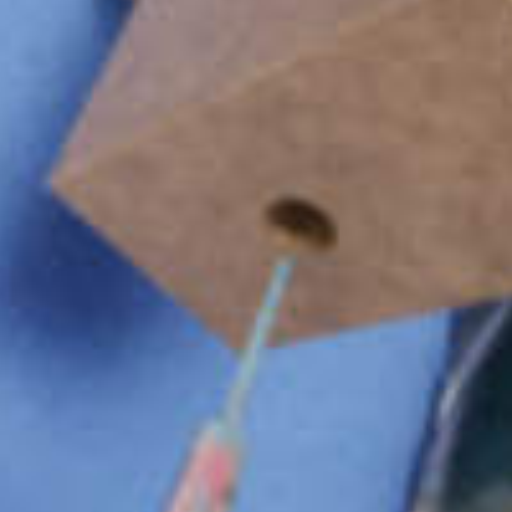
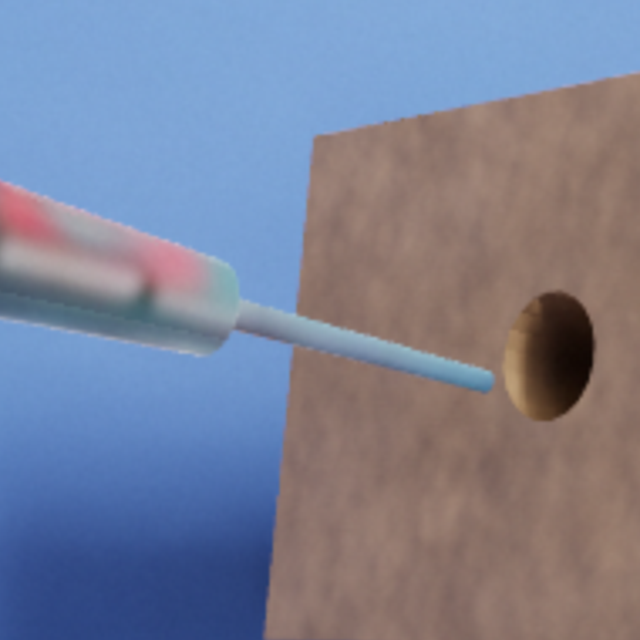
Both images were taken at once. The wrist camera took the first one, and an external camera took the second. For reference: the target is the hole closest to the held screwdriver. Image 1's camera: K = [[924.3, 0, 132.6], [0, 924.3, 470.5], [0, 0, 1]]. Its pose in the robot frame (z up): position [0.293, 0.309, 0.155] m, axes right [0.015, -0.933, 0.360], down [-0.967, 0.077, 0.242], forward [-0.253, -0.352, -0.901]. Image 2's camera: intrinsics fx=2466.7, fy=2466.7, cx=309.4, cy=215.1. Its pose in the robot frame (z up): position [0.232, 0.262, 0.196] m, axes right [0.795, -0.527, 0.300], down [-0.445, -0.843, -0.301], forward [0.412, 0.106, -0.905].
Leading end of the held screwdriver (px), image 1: (286, 262)
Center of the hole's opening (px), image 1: (300, 226)
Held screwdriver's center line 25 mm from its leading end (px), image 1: (204, 494)
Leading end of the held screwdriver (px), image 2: (486, 382)
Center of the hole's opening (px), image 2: (549, 355)
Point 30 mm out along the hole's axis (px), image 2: (99, 236)
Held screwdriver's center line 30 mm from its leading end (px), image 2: (29, 259)
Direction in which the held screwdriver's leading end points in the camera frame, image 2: [0.74, 0.23, 0.64]
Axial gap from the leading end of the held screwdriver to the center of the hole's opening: 2.3 mm
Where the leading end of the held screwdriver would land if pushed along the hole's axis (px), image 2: (516, 389)
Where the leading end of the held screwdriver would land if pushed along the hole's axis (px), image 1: (293, 243)

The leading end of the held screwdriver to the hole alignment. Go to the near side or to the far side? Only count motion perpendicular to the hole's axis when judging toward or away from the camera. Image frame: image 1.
Near side

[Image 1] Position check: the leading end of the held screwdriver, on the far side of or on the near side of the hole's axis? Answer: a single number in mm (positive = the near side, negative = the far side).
-2.8

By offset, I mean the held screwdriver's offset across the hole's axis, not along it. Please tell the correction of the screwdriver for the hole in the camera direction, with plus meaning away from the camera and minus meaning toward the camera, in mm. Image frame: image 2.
-1.8 mm

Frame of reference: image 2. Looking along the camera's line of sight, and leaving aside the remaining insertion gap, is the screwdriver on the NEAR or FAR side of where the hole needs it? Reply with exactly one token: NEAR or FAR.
FAR
